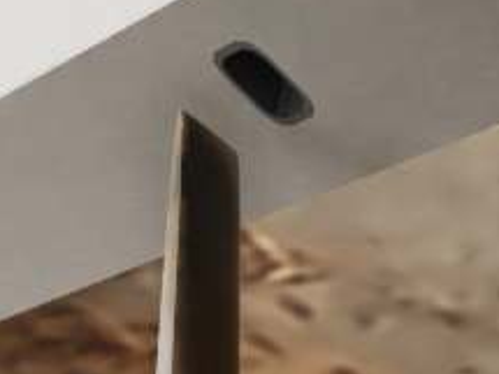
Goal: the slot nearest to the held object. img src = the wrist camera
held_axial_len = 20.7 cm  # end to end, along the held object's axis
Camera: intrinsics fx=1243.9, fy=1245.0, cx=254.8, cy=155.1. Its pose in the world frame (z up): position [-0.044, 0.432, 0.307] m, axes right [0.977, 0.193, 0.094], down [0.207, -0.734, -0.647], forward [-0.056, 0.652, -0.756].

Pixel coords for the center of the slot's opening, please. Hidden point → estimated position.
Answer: (264, 84)
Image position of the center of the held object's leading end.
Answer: (209, 132)
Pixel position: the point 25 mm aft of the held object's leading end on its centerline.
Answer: (200, 336)
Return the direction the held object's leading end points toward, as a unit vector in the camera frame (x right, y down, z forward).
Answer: [0.01, -0.75, 0.66]
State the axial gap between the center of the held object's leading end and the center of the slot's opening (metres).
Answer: 0.0080 m
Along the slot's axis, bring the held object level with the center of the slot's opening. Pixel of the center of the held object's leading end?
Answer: (225, 78)
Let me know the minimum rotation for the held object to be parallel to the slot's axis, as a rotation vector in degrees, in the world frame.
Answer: [1, 0, -11]
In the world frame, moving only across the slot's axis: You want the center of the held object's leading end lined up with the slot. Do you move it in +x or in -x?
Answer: +x
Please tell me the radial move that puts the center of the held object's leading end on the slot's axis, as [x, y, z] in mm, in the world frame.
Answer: [4.3, 0.0, 0.3]
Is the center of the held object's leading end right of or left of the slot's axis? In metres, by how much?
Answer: Left, 0.0042 m
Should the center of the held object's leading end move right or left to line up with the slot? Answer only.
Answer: Right
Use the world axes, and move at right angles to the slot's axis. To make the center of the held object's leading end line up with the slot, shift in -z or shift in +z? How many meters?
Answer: +z, 0.0003 m
